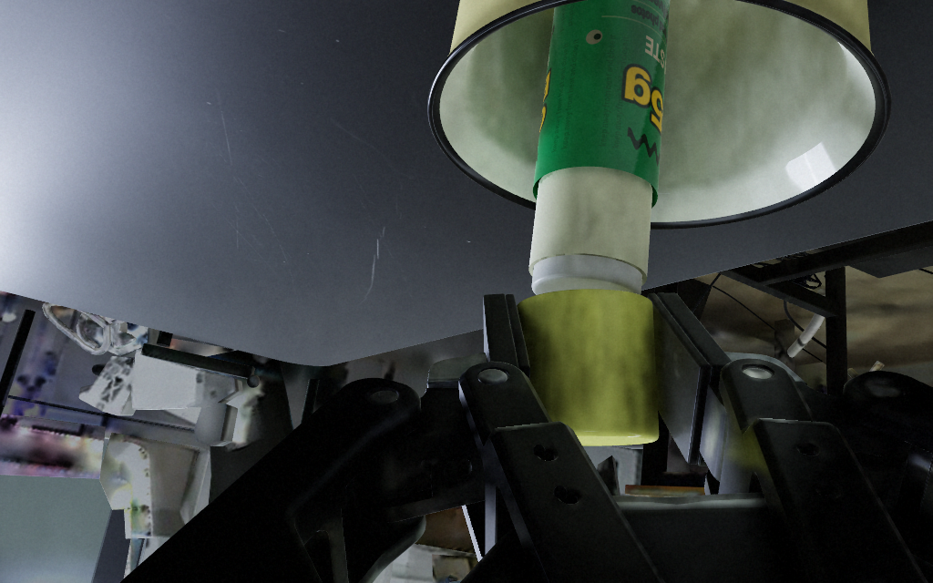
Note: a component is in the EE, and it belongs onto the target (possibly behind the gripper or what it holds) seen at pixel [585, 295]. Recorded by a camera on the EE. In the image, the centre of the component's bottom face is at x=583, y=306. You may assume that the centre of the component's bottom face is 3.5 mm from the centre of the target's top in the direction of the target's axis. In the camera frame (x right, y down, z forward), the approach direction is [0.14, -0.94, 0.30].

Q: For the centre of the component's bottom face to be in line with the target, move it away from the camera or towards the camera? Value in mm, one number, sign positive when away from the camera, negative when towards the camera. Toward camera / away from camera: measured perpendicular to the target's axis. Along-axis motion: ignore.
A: 2.4
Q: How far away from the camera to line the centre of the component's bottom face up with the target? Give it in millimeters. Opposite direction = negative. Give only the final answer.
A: 2.4
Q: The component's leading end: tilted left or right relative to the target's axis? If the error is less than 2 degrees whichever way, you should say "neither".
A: left
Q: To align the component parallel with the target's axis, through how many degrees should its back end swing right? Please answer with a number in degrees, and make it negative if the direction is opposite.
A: -7
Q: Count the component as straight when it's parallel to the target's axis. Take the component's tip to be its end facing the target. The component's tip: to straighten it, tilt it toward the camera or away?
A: Away, by 3°.
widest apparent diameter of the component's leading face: 136 px
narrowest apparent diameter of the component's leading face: 33 px
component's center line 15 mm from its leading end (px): x=585, y=373
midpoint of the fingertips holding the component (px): x=577, y=333
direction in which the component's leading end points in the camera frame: [0.01, -0.96, 0.27]
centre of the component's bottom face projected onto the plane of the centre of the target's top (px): x=584, y=292
